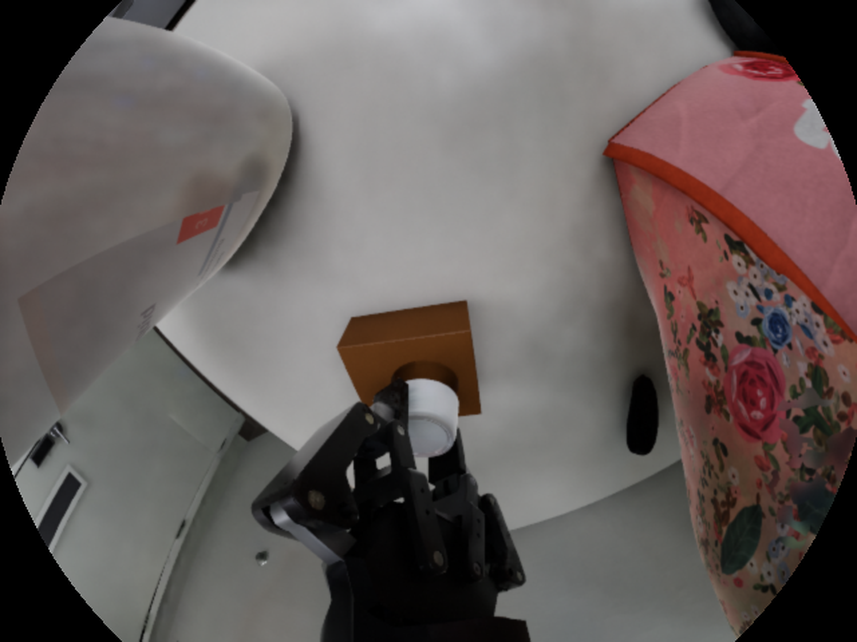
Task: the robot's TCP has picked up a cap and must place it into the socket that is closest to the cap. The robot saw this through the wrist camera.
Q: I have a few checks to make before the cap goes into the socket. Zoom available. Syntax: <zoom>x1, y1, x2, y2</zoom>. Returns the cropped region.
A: <zoom>360, 310, 520, 470</zoom>
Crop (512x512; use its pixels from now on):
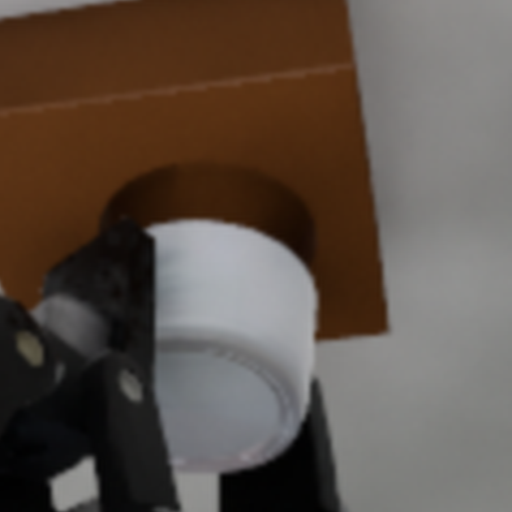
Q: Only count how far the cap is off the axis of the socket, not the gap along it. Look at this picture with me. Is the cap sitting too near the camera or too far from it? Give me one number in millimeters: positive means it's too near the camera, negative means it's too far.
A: +2.3 mm
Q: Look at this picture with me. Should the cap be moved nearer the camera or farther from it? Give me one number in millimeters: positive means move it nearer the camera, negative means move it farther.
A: -2.3 mm
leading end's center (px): [202, 302]
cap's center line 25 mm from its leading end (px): [190, 406]
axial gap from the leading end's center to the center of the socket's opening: 18.1 mm
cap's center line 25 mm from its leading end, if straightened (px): [194, 406]
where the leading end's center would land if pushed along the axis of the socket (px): [207, 238]
